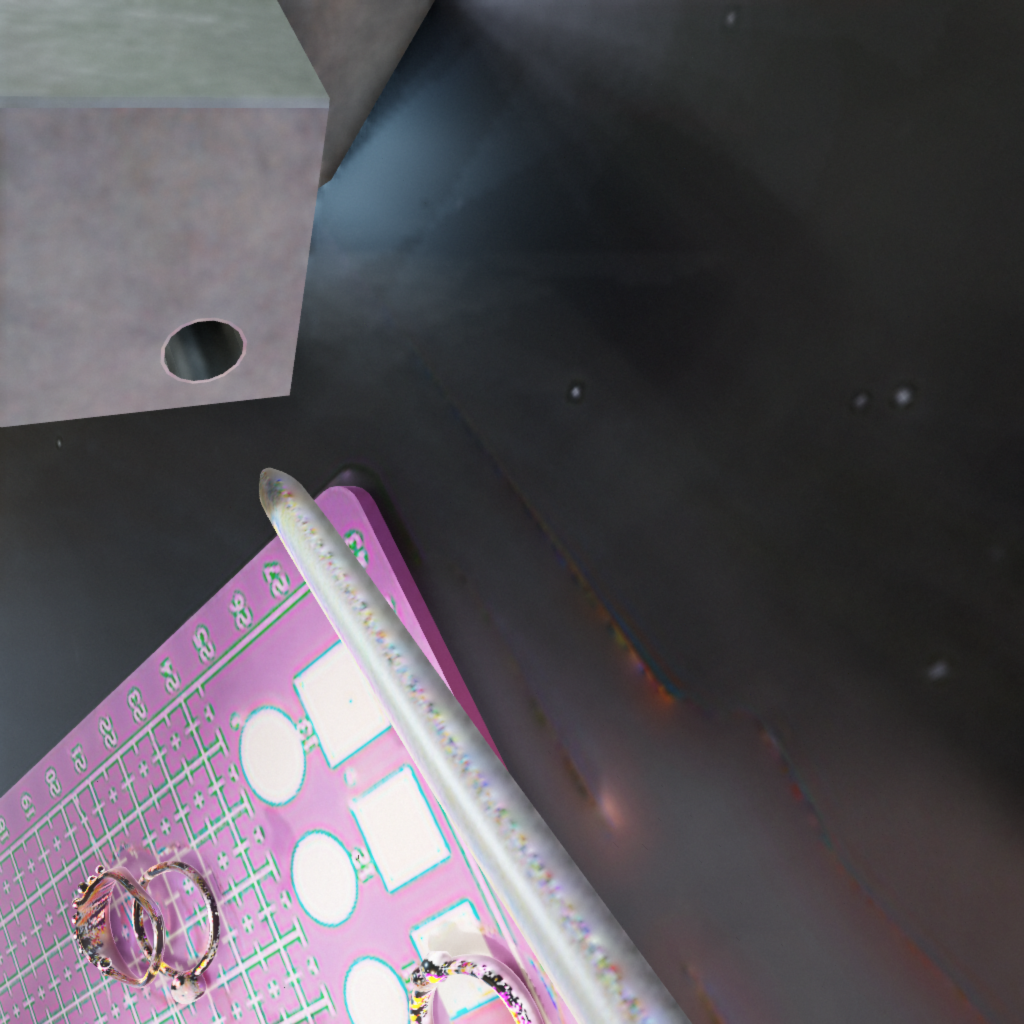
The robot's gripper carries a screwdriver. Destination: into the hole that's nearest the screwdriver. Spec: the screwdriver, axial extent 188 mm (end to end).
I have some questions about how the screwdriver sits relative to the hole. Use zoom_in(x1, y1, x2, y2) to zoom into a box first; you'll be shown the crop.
zoom_in(0, 300, 580, 880)
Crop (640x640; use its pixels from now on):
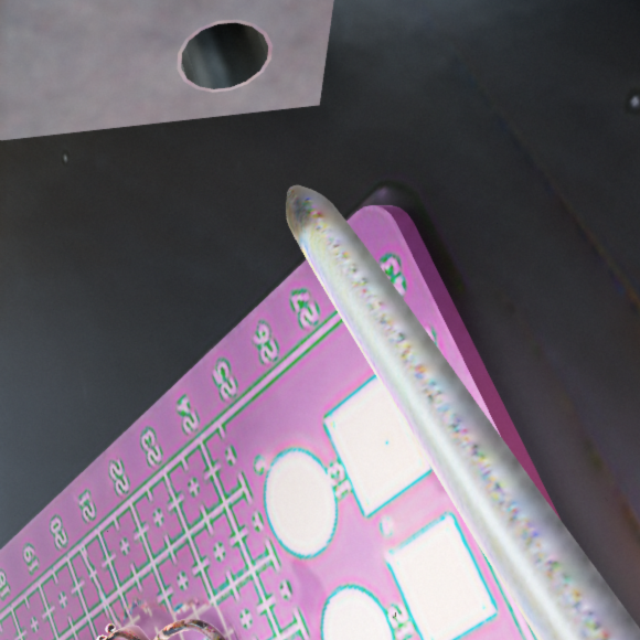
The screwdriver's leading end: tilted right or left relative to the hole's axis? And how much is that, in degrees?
Left, 6°
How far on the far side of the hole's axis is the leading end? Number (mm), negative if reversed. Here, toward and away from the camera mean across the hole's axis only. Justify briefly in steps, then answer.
Leading end at (294, 189), hole at (224, 56)
Gap along the axis ≈ 16.2 mm
Pushed straight in, it lands at (242, 50)
Its miss has a component of 1.0 px towards the camera
Scale that way ≈ 8.59 px/mm
Offset = 1.0 / 8.59 = 0.1 mm
Answer: -0.1
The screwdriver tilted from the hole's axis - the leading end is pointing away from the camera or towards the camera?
Away
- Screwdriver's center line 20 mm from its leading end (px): (385, 337)
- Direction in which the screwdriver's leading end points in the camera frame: [-0.46, -0.51, 0.72]
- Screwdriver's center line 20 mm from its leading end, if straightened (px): (371, 401)
